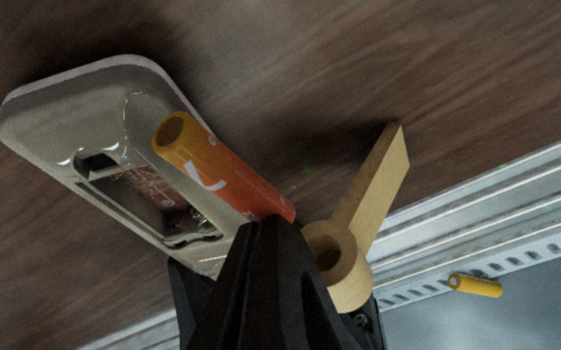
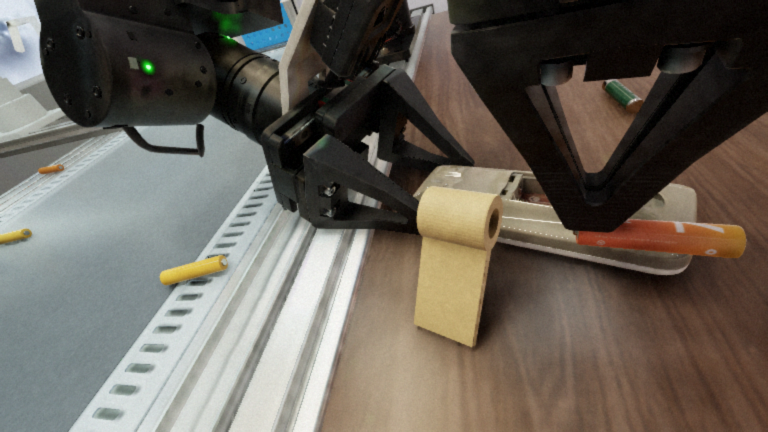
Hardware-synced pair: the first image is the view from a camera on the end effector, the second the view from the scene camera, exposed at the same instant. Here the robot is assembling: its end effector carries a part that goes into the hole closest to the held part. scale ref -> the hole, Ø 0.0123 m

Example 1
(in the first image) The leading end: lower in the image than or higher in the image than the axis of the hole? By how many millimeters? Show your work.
Leading end at [281, 219], hole at [321, 252]
Gap along the axis ≈ 27.4 mm
Pushed straight in, it lands at [310, 255]
Its miss has a component of 1.8 px toward the bottom of the picture
Scale that way ≈ 3.0 px/mm
Offset = 1.8 / 3.0 = 0.6 mm
=> 0.6 mm lower
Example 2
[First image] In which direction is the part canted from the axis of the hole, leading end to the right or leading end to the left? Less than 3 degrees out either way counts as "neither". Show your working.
Leading end at [281, 219]
30 mm back along its center line: [212, 165]
If it were straight, that would be at [236, 162]
The difference has a component of 25.6 px to the left
At about 4.24 px/mm, that's 25.6 / 4.24 = 6.0 mm
Its back end leans asin(6.0 / 30) = 12° that way, so its leading end points to the right
=> Right
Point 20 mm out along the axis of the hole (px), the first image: [302, 226]
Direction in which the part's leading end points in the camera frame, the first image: [0.51, 0.47, 0.72]
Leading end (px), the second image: [573, 229]
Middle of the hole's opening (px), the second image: [493, 223]
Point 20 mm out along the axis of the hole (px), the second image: [548, 233]
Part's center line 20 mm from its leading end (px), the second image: [641, 234]
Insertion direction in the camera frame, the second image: [-0.82, -0.17, 0.55]
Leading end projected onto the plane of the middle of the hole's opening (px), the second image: [496, 216]
